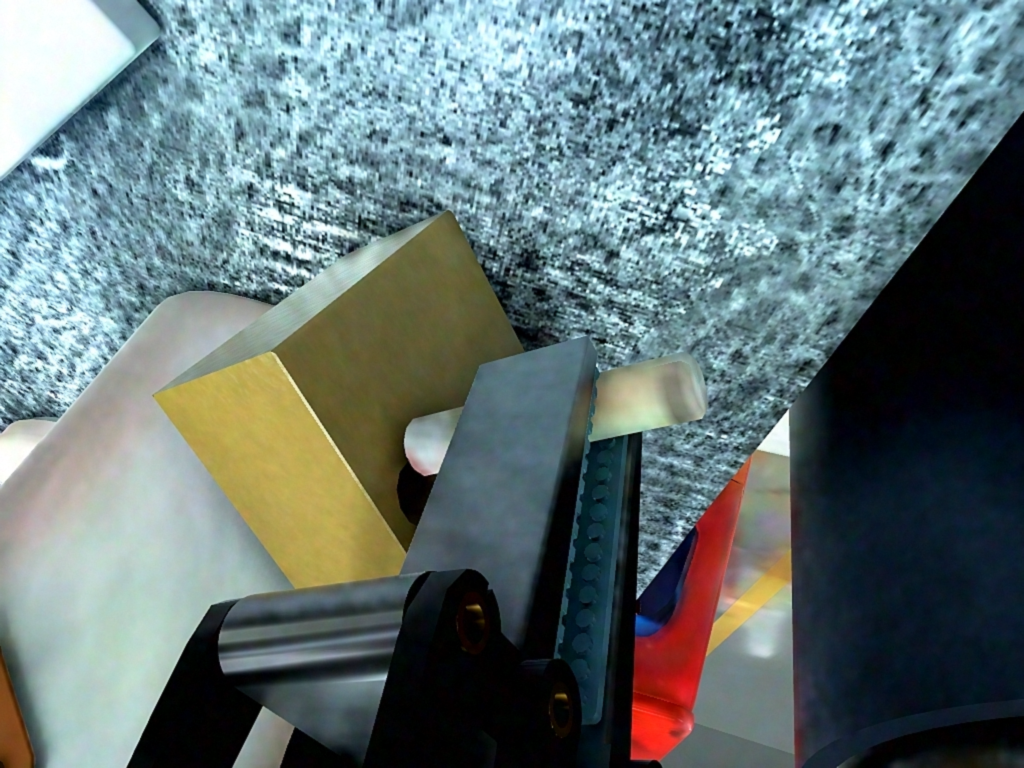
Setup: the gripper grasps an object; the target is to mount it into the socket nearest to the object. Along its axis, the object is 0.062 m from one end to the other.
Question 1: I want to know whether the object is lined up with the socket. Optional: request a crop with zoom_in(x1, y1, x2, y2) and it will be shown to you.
zoom_in(290, 310, 540, 560)
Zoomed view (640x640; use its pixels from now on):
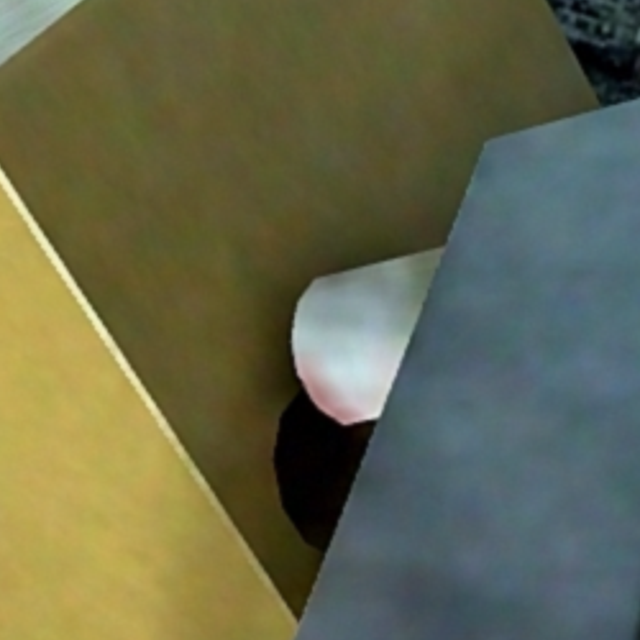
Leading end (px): x=328, y=352
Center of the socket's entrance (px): x=334, y=468
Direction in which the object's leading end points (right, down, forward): [-0.87, 0.22, 0.45]
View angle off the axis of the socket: 50°
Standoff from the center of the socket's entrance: 2.0 mm
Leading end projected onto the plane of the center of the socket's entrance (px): x=310, y=356
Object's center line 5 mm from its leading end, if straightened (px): x=374, y=341
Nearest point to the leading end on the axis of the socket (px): x=352, y=465

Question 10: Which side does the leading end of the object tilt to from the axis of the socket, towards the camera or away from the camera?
Towards

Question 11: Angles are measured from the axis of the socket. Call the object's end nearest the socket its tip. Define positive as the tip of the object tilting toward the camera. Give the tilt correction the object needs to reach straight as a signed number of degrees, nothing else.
-5
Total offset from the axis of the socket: 9.7 mm
